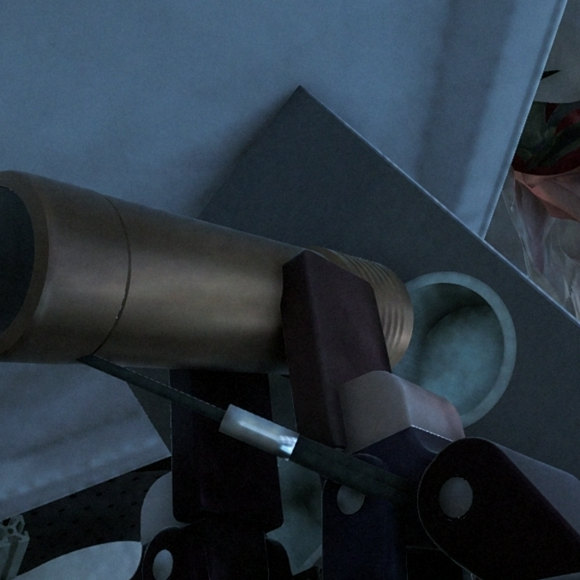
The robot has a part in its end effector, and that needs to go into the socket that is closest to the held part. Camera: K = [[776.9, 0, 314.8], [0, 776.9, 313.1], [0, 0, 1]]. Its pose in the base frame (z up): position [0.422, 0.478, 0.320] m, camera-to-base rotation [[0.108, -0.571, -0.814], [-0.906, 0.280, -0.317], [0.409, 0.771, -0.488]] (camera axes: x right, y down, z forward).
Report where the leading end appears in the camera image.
[360, 321]
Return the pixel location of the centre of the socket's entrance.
[436, 351]
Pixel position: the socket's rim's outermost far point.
[380, 326]
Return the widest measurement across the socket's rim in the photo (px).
141
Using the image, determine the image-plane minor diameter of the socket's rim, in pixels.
127
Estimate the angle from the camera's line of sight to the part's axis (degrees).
33
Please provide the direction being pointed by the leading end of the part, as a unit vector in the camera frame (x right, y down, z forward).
[0.58, 0.09, 0.81]
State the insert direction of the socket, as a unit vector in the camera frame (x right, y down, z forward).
[0.54, 0.22, 0.81]
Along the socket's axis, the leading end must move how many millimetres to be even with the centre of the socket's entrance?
8.8 mm
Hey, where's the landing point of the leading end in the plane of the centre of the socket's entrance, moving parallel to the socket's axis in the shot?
[379, 329]
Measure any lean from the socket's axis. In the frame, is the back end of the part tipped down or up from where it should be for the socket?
down
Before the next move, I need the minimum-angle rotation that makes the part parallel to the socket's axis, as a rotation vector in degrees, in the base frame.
[-3, 3, -6]
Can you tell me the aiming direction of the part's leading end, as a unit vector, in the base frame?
[-0.65, -0.76, -0.08]
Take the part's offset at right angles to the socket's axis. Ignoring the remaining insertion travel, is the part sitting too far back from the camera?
Yes.
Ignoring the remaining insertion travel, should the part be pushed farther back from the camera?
No.
